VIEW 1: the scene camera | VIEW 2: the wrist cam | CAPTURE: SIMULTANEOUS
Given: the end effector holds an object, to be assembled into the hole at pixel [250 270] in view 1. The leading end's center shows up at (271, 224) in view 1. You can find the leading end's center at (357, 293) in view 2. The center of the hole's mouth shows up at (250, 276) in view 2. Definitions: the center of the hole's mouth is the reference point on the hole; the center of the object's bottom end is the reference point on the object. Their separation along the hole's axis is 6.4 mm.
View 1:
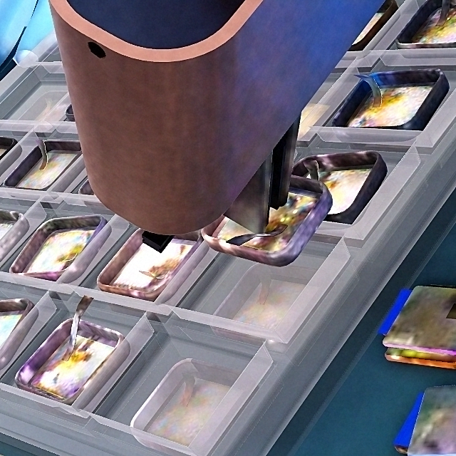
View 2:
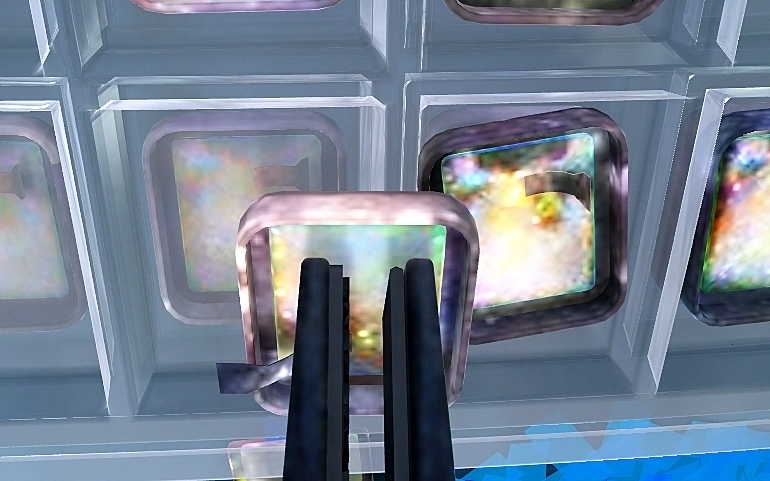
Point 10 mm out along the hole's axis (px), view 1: (238, 252)
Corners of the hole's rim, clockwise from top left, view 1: (231, 218), (344, 233), (273, 328), (162, 304)
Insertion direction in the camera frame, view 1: [0.48, 0.71, 0.52]
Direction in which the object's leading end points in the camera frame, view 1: [0.41, 0.65, 0.64]
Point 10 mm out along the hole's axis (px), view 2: (247, 305)
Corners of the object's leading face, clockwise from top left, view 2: (238, 187), (476, 187), (454, 379), (257, 381)
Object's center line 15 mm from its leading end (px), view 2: (358, 352)
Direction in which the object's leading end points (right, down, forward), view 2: [-0.04, -0.60, 0.80]
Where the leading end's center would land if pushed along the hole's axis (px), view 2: (355, 275)
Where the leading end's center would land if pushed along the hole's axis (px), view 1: (278, 235)
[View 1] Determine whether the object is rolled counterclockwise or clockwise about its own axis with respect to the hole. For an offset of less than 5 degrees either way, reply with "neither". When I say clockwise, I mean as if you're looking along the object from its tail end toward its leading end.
neither
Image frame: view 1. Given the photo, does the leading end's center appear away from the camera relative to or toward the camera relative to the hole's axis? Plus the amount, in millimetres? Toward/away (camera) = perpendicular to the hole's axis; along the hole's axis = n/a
Away, 10 mm
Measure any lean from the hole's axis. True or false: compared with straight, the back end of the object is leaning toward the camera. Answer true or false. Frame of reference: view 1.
true
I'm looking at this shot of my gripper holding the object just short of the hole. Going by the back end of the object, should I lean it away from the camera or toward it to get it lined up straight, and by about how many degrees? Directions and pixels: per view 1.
Away from the camera, 9°
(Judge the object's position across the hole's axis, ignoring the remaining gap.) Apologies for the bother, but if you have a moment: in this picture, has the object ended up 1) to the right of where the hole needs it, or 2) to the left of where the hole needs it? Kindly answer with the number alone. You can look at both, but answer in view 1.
1
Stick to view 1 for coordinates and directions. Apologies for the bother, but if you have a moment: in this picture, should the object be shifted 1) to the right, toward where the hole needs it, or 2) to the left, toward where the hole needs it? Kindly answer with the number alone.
2
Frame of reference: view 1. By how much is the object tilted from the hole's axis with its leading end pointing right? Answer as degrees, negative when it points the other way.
-2
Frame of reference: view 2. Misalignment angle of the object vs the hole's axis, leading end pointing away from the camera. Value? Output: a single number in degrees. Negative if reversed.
-8
